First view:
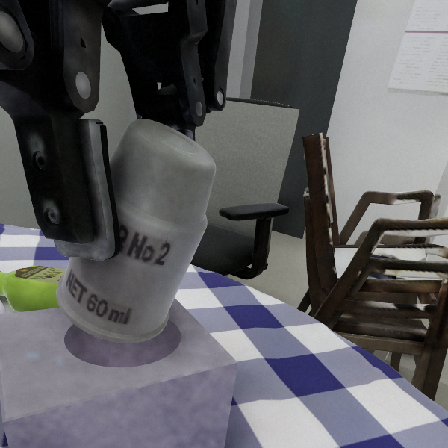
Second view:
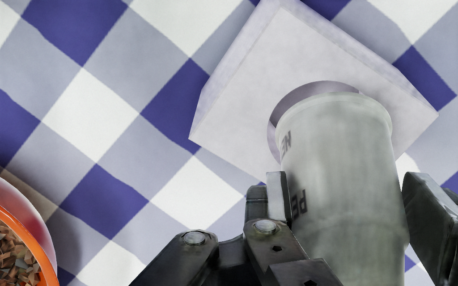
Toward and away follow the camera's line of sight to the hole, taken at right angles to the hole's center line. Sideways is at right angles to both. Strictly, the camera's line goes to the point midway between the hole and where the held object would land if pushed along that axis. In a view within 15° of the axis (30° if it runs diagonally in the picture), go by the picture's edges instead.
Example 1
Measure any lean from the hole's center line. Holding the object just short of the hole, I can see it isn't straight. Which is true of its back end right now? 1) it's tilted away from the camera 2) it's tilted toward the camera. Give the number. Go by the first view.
2
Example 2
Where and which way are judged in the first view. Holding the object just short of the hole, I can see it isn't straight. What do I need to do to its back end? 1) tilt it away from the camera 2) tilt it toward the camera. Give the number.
1
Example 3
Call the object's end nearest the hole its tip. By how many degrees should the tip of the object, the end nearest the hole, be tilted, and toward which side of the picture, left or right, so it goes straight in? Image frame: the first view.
17° to the right
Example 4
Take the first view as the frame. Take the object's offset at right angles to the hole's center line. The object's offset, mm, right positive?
-4 mm
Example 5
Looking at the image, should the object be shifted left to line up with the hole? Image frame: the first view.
No
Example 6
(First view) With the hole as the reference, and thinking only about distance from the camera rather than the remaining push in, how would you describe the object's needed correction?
Closer to the camera
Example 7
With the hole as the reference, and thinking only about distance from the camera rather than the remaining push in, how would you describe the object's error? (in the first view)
Further from the camera than the target
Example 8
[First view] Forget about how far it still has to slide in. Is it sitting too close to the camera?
No
